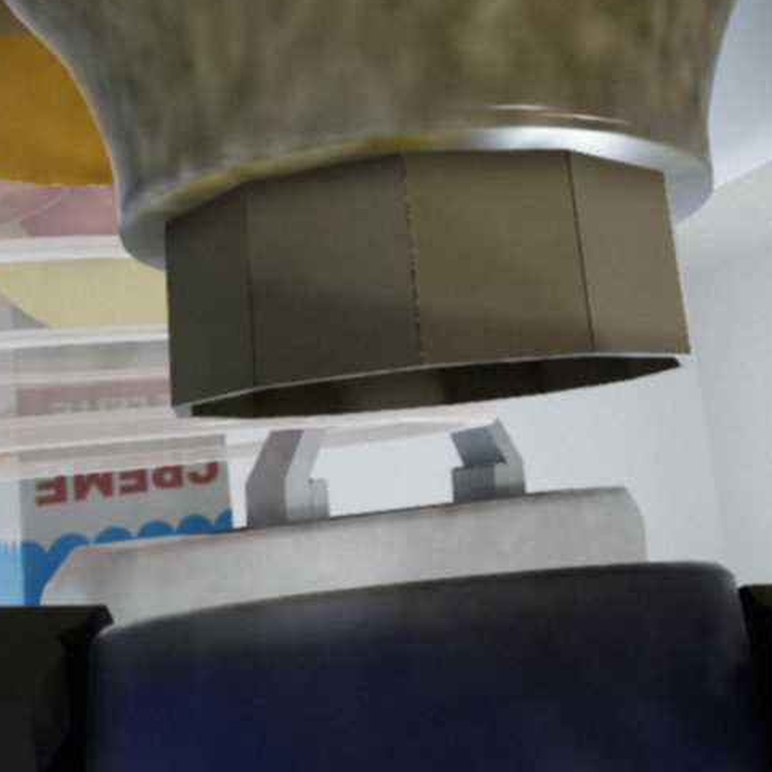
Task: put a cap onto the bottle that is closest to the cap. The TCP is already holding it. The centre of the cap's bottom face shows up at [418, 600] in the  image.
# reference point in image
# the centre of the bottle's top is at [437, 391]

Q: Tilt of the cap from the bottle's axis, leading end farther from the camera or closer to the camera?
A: farther

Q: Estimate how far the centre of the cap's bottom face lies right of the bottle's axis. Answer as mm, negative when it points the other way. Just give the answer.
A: -4

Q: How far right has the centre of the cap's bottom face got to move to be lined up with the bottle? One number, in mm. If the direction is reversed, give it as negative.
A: 4

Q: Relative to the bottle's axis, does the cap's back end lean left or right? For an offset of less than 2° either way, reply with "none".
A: none
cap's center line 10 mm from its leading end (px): [428, 719]
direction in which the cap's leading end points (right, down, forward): [-0.10, -0.92, 0.38]
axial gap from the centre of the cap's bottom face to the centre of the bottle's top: 19 mm
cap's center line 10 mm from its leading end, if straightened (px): [428, 716]
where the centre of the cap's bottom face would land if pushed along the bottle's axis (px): [400, 394]
